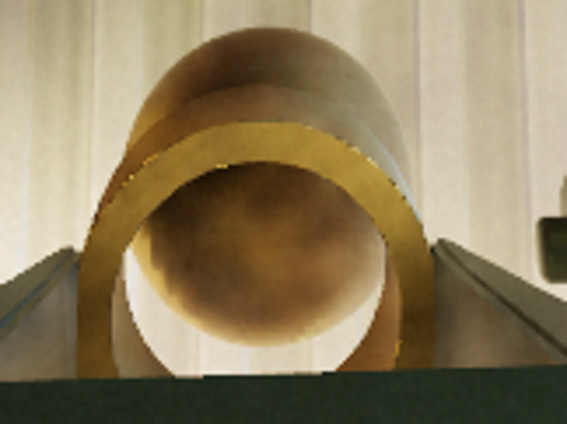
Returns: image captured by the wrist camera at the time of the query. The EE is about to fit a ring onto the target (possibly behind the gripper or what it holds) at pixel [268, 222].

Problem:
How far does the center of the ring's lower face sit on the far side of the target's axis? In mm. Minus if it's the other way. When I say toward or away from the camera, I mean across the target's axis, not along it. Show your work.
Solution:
Leading end at [255, 259], target at [268, 222]
Gap along the axis ≈ 2.5 mm
Pushed straight on, it lands at [255, 253]
Its miss has a component of 30.1 px away from the camera
Scale that way ≈ 8.67 px/mm
Offset = 30.1 / 8.67 = 3.5 mm
Final answer: +3.5

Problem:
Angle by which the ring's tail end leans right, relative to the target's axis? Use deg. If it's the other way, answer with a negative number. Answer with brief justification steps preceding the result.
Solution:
Leading end at [255, 259]
10 mm back along its center line: [256, 294]
If it were straight, that would be at [256, 288]
The difference has a component of 0.2 px right
At about 8.72 px/mm, that's 0.2 / 8.72 = 0.0 mm
Its tail end leans asin(0.0 / 10) = 0° that way
Final answer: 0

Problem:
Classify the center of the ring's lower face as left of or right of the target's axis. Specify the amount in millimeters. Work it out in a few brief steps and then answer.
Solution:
Leading end at [255, 259], target at [268, 222]
Gap along the axis ≈ 2.5 mm
Pushed straight on, it lands at [255, 253]
Its miss has a component of 13.5 px left
Scale that way ≈ 8.01 px/mm
Offset = 13.5 / 8.01 = 1.7 mm
Final answer: left, 1.7 mm

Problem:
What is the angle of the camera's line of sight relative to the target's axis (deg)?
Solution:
16°

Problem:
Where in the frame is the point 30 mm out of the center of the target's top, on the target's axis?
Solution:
[272, 311]

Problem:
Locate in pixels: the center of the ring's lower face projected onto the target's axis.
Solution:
[268, 228]

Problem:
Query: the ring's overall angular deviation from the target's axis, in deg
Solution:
3°
